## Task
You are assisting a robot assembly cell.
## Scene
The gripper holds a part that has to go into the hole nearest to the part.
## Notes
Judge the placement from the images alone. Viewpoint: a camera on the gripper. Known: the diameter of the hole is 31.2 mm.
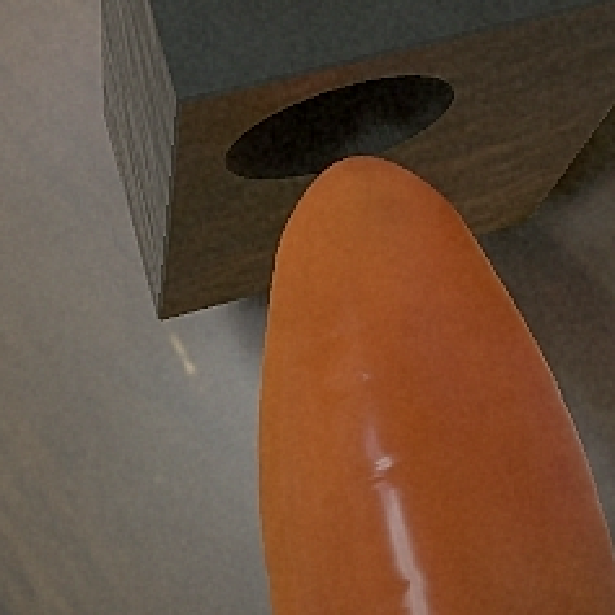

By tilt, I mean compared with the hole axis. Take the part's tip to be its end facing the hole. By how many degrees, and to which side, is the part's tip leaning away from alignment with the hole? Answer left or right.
5 degrees, right
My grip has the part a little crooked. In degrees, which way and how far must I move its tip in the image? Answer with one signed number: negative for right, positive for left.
5°
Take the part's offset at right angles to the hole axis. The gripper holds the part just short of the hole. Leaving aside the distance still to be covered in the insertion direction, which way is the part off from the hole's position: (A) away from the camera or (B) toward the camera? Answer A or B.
B
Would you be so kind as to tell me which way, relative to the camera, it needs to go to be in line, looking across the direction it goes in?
Away from the camera
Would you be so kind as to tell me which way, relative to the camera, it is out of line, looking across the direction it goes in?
Toward the camera
